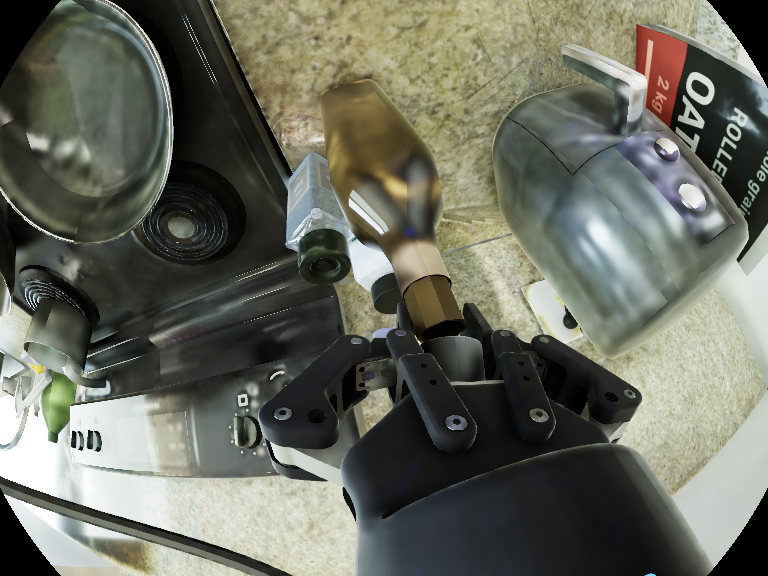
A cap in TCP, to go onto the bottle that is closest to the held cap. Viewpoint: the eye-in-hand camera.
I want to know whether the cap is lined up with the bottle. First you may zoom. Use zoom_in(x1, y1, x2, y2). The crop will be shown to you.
zoom_in(390, 290, 490, 390)
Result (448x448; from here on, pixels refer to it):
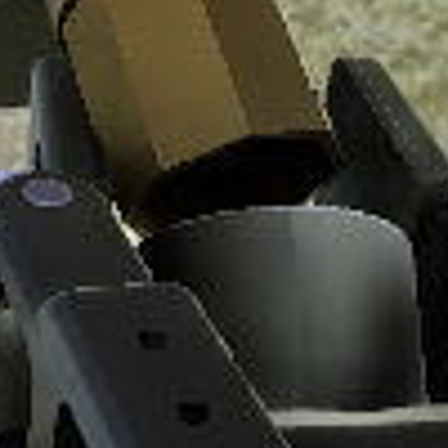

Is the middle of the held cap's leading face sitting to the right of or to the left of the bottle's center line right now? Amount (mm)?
0 mm

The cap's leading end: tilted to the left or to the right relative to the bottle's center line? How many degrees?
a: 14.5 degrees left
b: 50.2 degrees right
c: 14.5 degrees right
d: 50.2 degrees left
c

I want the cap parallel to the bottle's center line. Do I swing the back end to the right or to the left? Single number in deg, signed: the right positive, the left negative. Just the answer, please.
14.5
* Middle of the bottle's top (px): (236, 192)
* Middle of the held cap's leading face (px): (264, 255)
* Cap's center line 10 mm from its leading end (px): (270, 347)
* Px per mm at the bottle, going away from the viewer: 3.7
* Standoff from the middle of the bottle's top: 8 mm
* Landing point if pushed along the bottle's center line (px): (241, 191)
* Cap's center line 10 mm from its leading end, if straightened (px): (294, 341)
